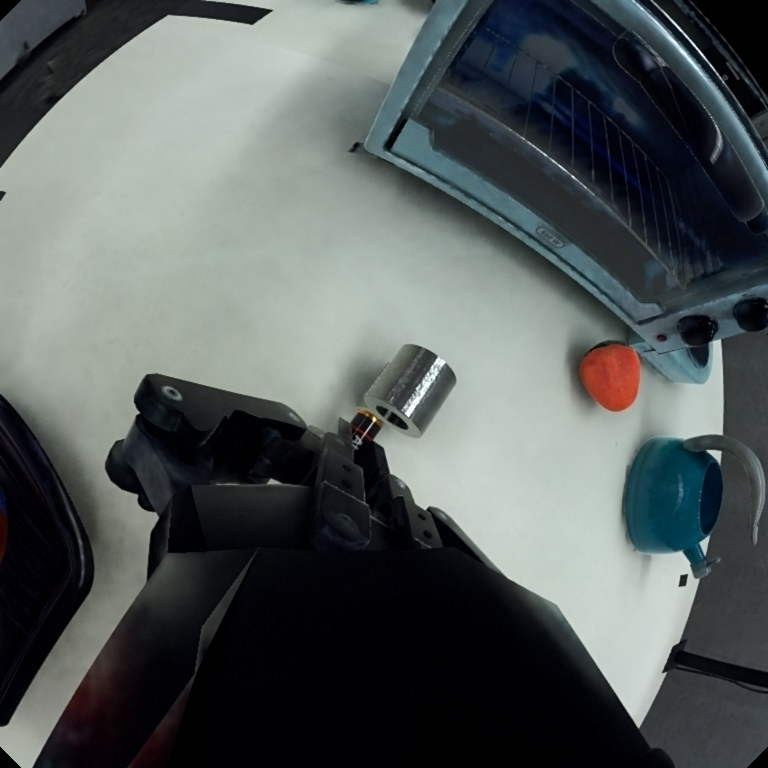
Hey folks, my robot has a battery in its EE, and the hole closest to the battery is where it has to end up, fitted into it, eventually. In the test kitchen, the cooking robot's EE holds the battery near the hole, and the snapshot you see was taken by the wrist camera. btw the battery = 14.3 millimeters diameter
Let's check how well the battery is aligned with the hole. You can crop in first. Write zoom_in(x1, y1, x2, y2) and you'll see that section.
zoom_in(330, 370, 440, 480)
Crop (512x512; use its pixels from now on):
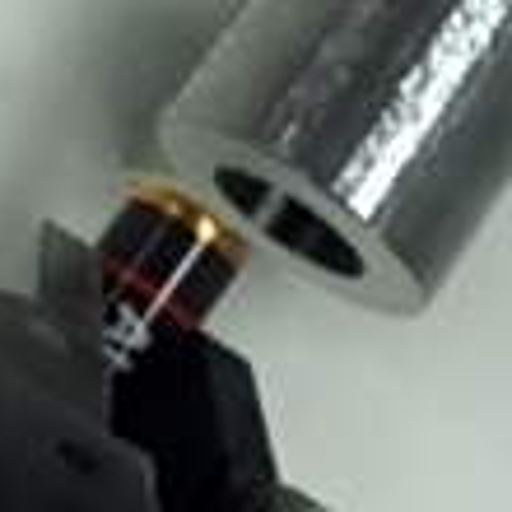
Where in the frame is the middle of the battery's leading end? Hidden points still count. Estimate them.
(193, 219)
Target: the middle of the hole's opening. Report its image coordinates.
(288, 223)
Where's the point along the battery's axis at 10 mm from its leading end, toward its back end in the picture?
(138, 296)
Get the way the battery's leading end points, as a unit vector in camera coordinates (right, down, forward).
[0.55, -0.77, 0.32]
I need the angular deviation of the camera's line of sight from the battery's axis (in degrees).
77°
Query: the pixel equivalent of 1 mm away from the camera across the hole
2.4
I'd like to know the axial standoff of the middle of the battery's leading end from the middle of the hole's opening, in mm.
6.7 mm
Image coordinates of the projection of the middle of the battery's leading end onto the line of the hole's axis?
(253, 273)
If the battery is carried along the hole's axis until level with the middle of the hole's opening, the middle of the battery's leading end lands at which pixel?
(230, 168)
